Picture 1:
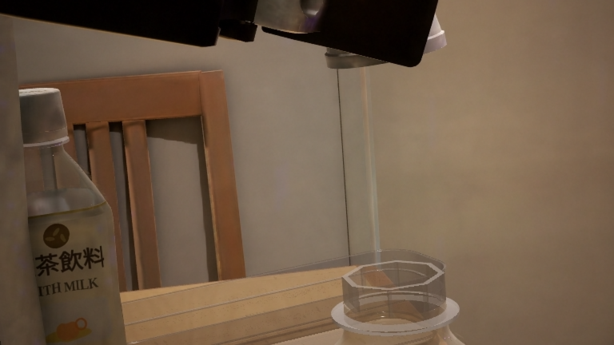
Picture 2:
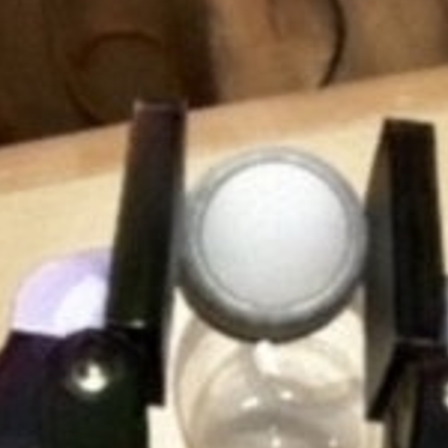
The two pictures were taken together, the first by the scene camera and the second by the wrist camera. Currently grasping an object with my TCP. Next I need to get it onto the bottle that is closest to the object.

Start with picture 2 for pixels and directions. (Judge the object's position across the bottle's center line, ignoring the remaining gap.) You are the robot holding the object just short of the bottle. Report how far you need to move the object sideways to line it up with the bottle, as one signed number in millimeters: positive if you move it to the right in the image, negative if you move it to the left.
+11.4 mm
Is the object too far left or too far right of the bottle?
left
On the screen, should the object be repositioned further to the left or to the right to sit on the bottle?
It should be repositioned further to the right.
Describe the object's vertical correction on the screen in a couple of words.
Move it down
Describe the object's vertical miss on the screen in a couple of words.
Too far up
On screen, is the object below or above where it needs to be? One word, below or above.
above
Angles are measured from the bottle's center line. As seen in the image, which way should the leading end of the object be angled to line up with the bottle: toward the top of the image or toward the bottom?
bottom
